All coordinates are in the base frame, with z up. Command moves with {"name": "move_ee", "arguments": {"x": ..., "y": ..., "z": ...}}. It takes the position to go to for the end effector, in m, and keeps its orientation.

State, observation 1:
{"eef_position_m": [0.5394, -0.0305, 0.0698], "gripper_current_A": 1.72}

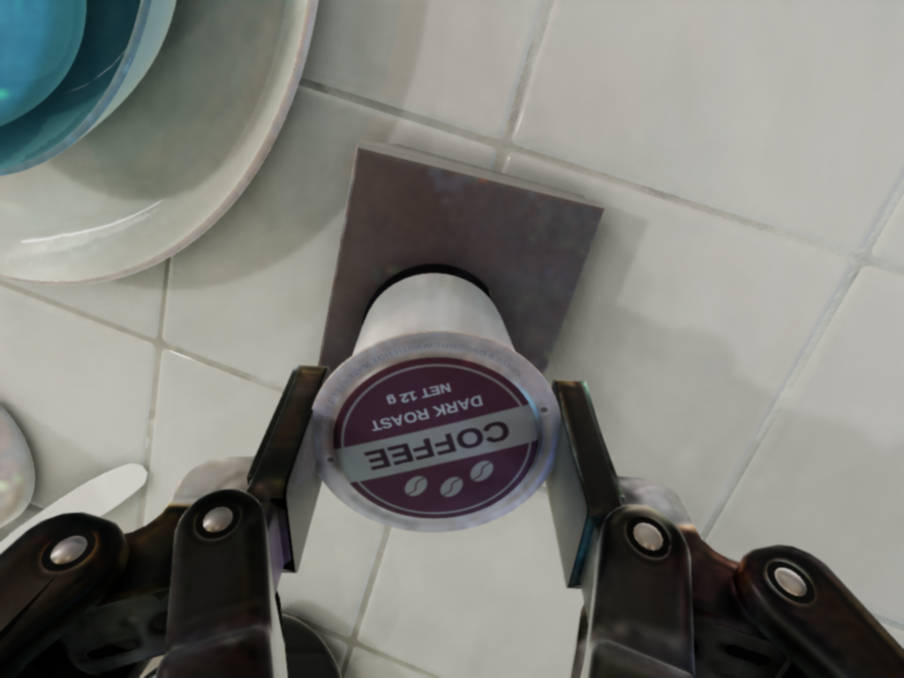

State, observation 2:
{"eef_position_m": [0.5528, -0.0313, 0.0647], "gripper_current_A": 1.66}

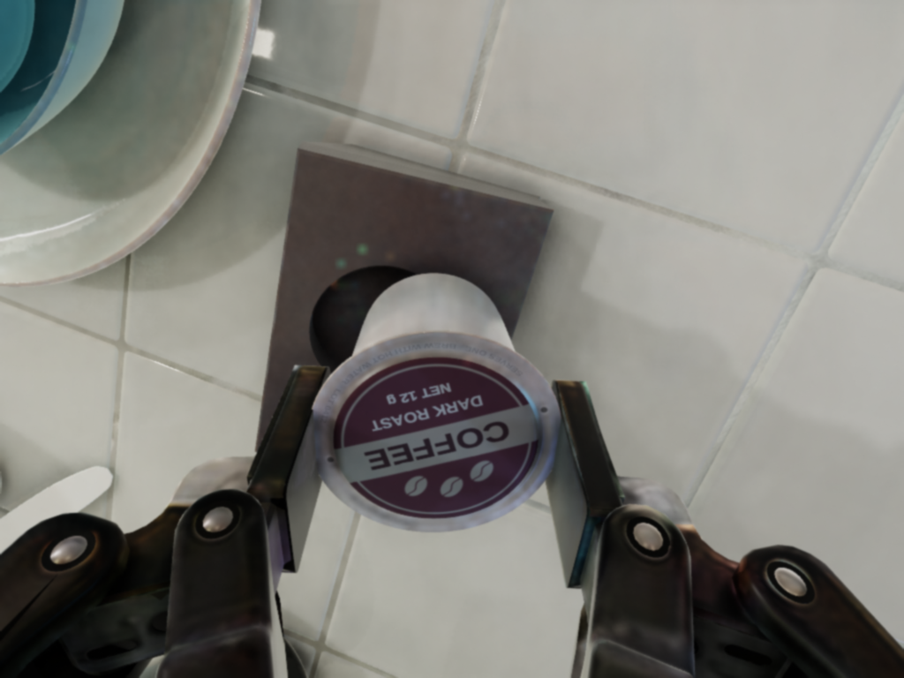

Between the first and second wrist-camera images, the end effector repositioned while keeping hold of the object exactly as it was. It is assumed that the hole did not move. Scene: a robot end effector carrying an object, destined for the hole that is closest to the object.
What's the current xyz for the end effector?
[0.5528, -0.0313, 0.0647]
